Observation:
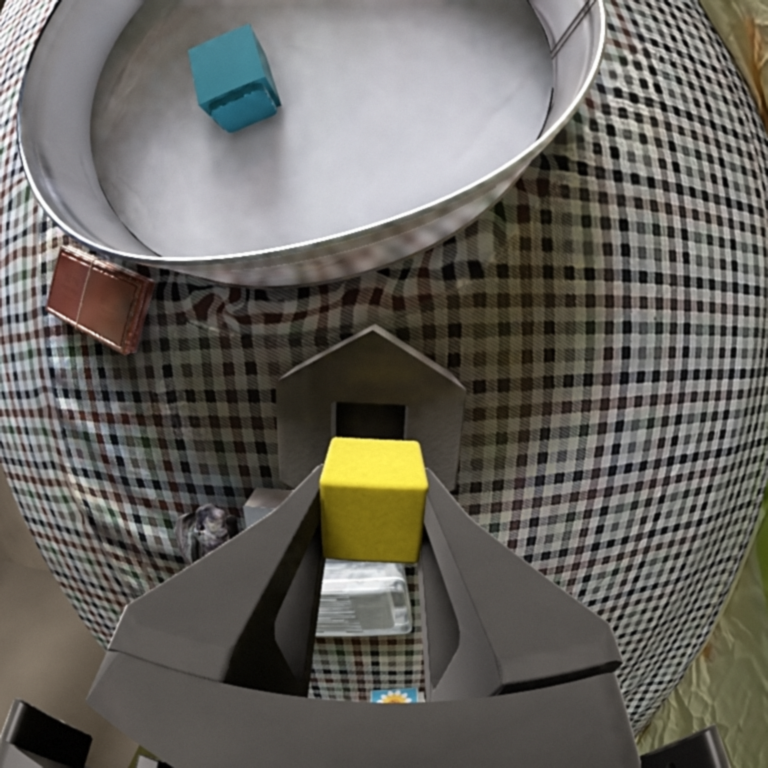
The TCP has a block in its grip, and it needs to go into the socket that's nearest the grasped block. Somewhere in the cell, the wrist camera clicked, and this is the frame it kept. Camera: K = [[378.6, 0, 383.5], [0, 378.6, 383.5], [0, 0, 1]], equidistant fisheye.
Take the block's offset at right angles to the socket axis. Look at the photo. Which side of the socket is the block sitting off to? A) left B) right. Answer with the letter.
B
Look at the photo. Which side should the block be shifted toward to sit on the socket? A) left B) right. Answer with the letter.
A
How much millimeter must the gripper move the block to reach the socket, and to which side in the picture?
3.2 mm to the left
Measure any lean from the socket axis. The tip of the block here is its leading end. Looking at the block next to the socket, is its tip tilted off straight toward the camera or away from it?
Its tip is tilted off toward the camera.
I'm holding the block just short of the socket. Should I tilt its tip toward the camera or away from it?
Away from the camera.
